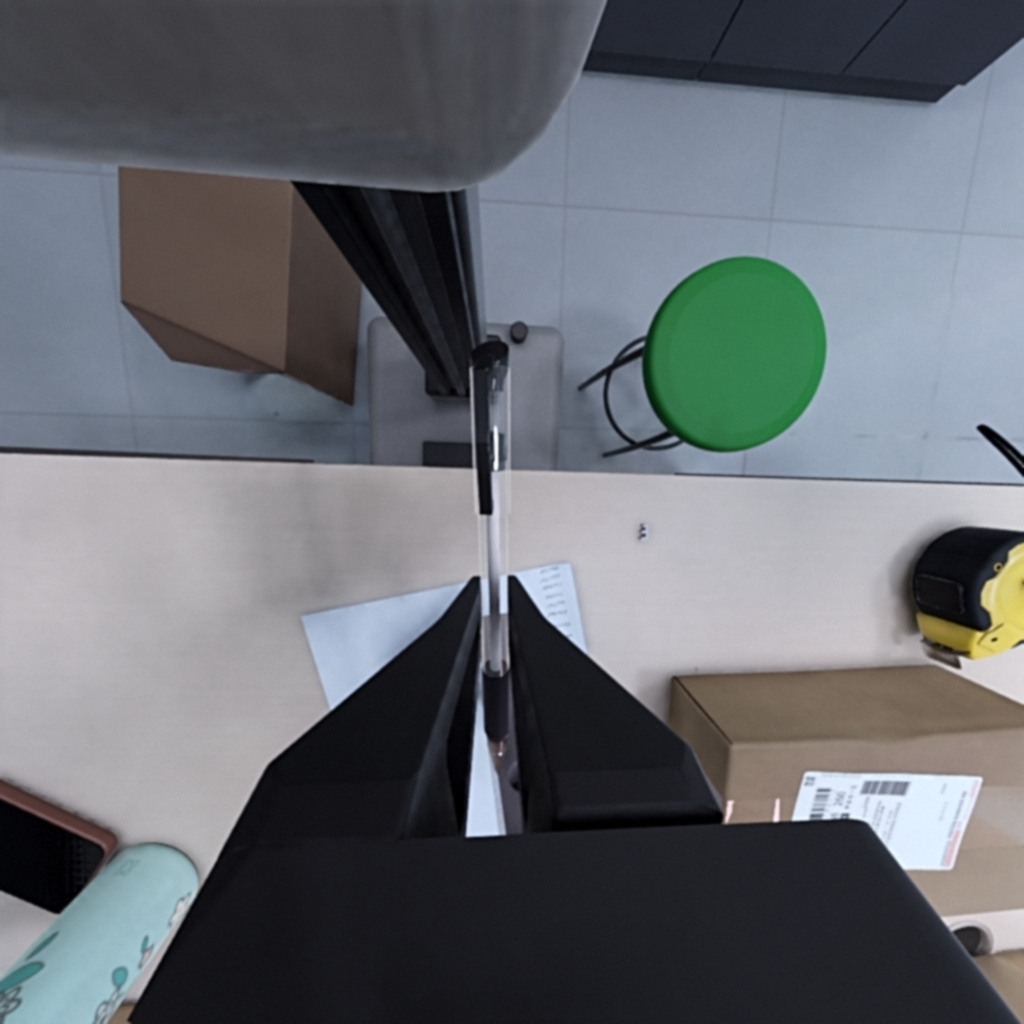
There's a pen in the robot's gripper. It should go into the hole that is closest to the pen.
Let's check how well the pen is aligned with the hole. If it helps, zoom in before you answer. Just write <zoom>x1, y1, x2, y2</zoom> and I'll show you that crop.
<zoom>450, 710, 590, 850</zoom>
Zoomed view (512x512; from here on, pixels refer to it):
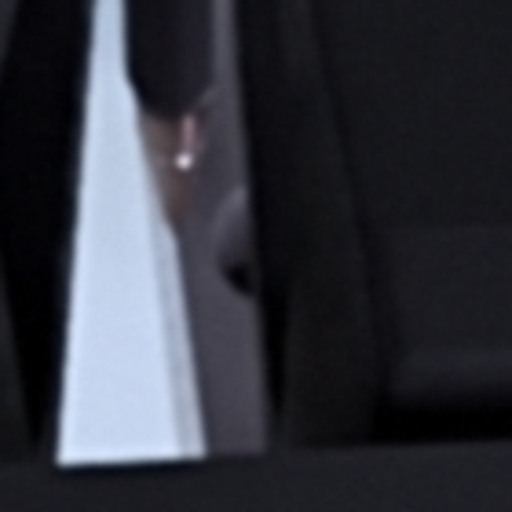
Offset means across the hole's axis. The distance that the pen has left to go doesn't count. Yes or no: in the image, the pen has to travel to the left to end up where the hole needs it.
No
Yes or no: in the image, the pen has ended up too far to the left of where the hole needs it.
Yes
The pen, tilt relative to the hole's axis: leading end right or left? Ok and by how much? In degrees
Right, 2.5°
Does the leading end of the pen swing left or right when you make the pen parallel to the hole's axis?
Left
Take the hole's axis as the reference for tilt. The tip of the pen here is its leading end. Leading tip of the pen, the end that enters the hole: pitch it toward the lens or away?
Away
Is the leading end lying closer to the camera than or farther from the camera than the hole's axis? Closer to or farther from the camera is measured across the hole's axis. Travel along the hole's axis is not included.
Closer
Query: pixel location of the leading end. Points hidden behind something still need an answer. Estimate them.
(174, 235)
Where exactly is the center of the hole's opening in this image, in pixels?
(261, 239)
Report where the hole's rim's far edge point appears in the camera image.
(262, 182)
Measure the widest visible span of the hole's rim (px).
119 px
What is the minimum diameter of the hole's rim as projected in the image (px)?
98 px
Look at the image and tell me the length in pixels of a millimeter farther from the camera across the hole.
10.4
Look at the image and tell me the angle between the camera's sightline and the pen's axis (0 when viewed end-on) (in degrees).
35.6°
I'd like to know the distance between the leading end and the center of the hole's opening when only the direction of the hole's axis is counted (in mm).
1.4 mm
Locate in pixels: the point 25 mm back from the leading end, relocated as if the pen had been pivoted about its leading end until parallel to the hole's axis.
(176, 116)
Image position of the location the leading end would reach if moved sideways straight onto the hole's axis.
(261, 233)
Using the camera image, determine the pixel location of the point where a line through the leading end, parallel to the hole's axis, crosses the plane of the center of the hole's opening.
(174, 241)
